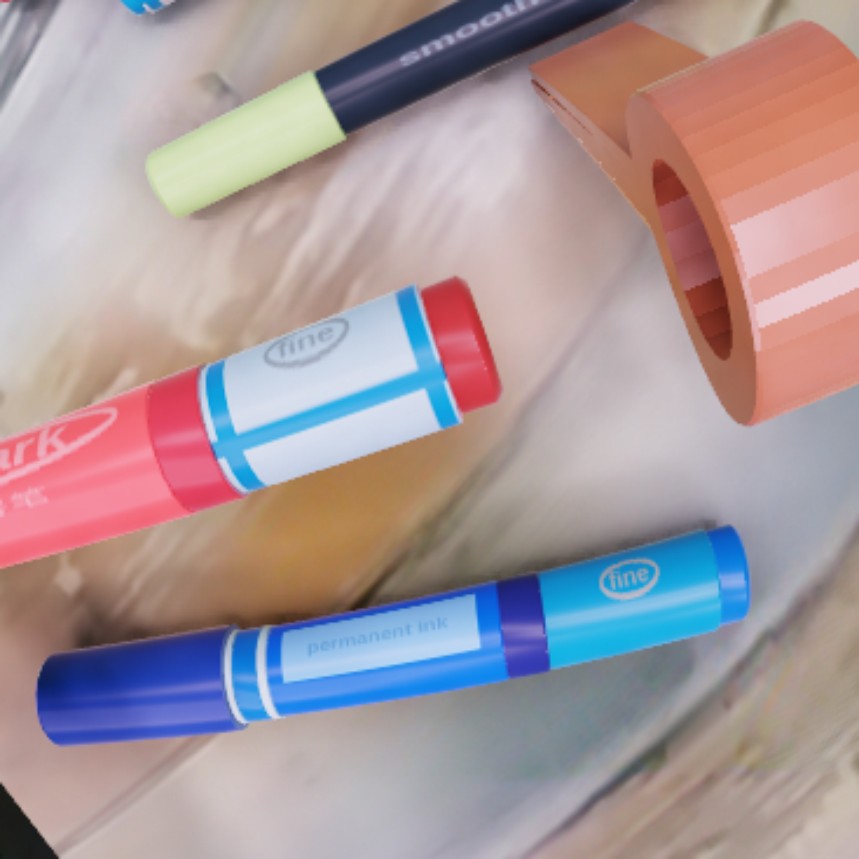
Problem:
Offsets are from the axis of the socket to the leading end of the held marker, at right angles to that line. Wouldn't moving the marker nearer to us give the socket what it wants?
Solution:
Yes
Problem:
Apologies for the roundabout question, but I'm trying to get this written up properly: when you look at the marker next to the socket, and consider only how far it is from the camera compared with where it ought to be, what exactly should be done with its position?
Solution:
Move it closer to the camera
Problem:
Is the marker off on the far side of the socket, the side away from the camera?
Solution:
Yes
